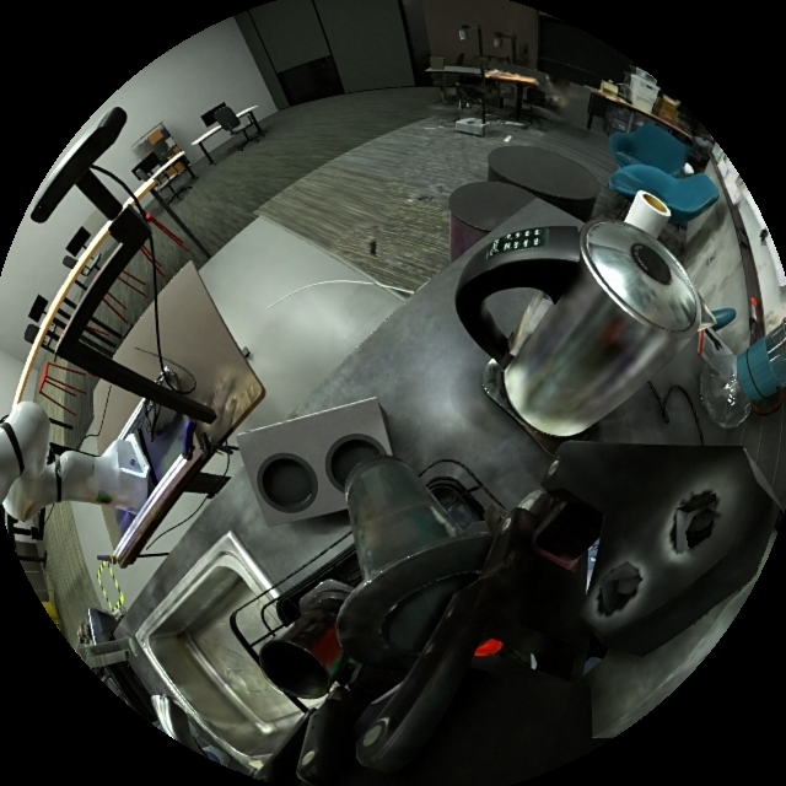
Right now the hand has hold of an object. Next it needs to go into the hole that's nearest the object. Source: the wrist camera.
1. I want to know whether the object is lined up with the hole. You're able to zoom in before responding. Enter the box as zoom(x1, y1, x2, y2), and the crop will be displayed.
zoom(230, 340, 490, 600)
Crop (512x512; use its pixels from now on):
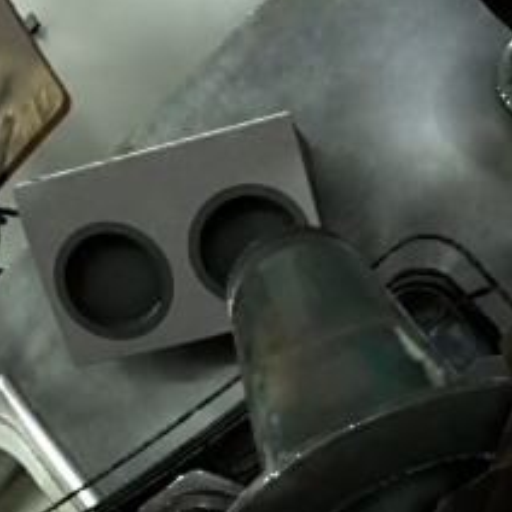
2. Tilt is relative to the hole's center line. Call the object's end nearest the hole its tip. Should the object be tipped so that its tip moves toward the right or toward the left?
Its tip should move toward the right.
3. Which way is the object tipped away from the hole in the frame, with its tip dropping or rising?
rising
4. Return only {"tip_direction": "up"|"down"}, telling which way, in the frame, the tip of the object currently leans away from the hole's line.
{"tip_direction": "up"}
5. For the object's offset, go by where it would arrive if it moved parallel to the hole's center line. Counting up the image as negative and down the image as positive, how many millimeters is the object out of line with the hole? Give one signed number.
-5.0 mm
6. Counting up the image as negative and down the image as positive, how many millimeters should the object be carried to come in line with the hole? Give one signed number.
+5.0 mm
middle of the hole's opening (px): (251, 247)
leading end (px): (299, 293)
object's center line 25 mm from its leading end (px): (313, 325)
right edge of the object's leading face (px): (369, 286)
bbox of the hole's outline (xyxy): [199, 195, 302, 296]
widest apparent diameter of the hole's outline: 104 px
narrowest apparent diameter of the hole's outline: 101 px
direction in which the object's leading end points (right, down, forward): [-0.23, -0.12, 0.97]
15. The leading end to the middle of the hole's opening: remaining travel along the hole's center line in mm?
Hard to tell from this far: roughly 63 to 94 mm. A closer look would settle it.
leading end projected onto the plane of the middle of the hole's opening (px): (276, 237)
